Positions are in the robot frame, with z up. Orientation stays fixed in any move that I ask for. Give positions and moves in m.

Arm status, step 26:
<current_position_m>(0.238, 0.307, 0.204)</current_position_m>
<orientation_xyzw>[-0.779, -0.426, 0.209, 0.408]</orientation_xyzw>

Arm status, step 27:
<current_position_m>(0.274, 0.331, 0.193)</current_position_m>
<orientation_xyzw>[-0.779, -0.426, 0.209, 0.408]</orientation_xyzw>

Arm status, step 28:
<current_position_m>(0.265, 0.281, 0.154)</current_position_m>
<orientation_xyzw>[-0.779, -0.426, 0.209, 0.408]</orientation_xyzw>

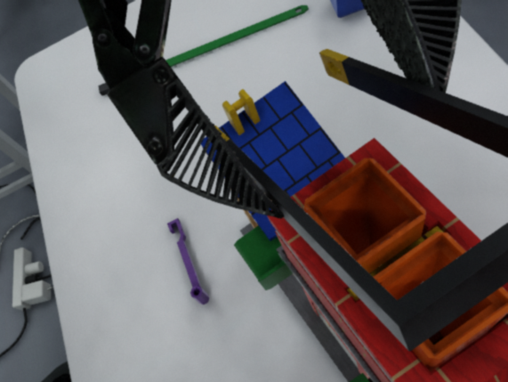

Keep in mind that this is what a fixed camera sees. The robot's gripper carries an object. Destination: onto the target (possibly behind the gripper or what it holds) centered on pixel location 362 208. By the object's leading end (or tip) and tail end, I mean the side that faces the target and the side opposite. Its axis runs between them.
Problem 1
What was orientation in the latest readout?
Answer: [-0.779, -0.426, 0.209, 0.408]
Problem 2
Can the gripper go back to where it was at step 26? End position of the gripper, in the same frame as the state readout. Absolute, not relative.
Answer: (0.238, 0.307, 0.204)
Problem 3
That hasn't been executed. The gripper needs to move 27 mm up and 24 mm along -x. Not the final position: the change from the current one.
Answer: (-0.024, 0.000, 0.027)
